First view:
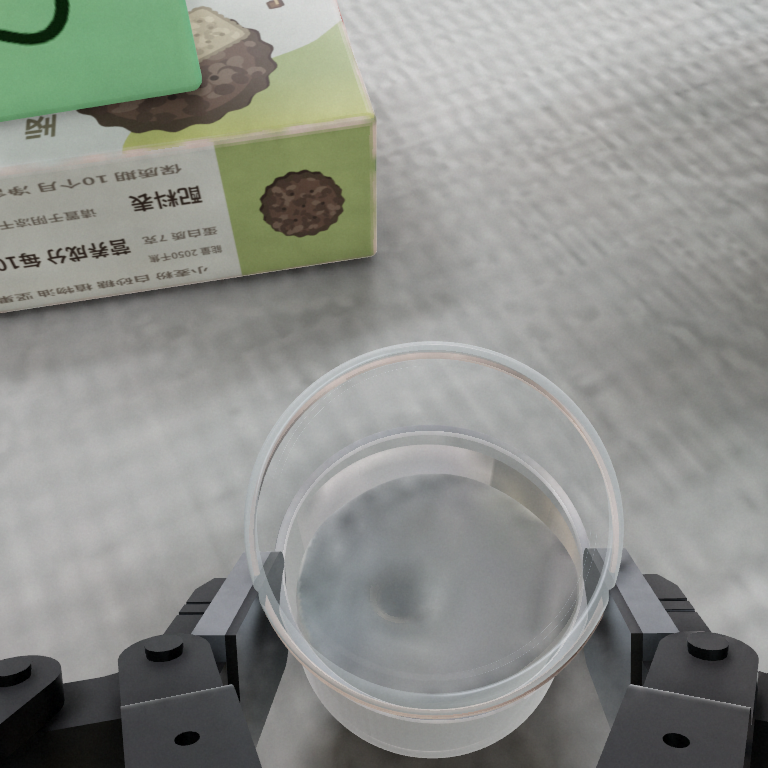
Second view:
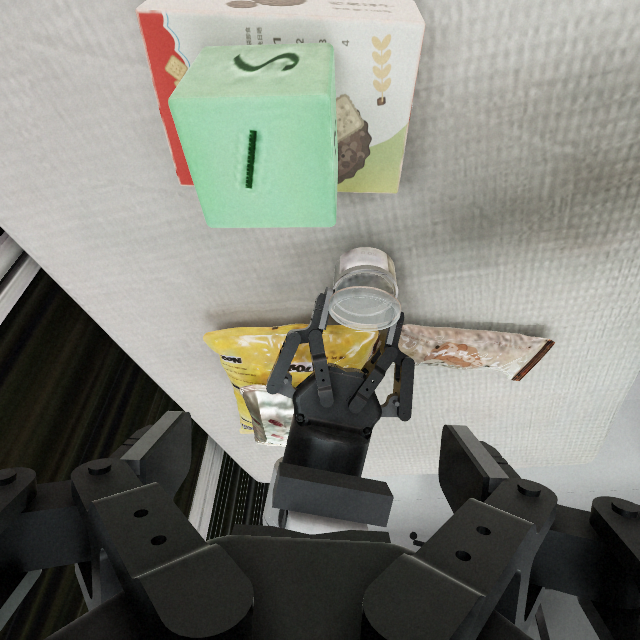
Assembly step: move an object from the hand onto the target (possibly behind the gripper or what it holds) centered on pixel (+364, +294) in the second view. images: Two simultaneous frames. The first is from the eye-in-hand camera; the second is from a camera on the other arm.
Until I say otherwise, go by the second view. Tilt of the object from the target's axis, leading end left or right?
Right

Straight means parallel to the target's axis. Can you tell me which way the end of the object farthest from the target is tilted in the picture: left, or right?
Left

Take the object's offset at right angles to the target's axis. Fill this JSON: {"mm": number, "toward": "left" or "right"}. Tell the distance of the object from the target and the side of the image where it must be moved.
{"mm": 1, "toward": "right"}

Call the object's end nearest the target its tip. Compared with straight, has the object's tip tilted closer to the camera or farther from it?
Closer to the camera.

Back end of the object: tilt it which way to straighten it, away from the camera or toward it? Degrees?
Toward the camera, 11°

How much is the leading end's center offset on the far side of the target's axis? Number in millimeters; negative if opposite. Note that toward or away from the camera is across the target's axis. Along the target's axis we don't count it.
0

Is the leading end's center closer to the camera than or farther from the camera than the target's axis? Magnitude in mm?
0 mm
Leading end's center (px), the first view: [431, 520]
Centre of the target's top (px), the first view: [432, 555]
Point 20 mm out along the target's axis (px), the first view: [435, 502]
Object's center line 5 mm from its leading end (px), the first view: [430, 512]
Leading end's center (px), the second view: [364, 306]
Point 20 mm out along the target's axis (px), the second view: [365, 311]
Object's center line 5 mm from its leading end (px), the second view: [364, 311]
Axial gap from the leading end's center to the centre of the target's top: 14 mm
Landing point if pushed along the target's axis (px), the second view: [364, 294]
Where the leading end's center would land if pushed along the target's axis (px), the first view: [429, 556]

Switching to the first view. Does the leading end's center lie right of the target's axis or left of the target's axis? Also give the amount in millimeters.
Left, 1 mm

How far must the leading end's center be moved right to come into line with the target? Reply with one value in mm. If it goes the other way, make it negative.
1
